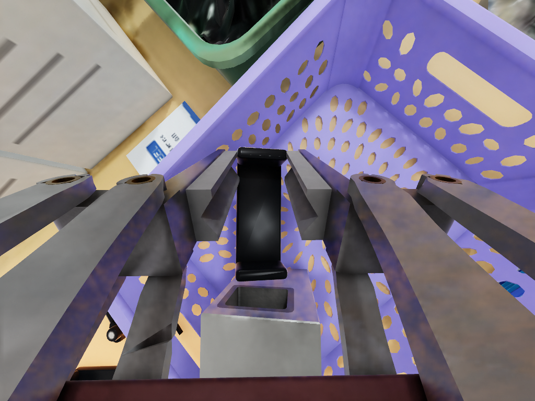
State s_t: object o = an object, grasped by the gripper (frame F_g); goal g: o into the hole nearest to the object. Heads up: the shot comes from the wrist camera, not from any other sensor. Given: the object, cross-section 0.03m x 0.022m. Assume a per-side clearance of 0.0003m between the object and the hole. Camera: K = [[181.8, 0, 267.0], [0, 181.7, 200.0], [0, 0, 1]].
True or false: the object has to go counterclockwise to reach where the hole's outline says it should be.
False.

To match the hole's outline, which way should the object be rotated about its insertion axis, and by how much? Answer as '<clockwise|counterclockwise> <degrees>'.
clockwise 17.5

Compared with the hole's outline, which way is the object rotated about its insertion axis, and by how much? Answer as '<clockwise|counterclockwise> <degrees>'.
counterclockwise 17.5

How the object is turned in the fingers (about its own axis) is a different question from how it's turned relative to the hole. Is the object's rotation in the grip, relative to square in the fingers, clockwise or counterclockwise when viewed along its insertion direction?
Counterclockwise

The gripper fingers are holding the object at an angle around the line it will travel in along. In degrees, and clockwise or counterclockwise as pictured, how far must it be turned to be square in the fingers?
8.3 degrees, clockwise

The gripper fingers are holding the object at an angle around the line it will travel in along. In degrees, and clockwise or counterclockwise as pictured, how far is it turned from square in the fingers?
8.3 degrees, counterclockwise

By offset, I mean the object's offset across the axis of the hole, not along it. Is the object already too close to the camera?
No
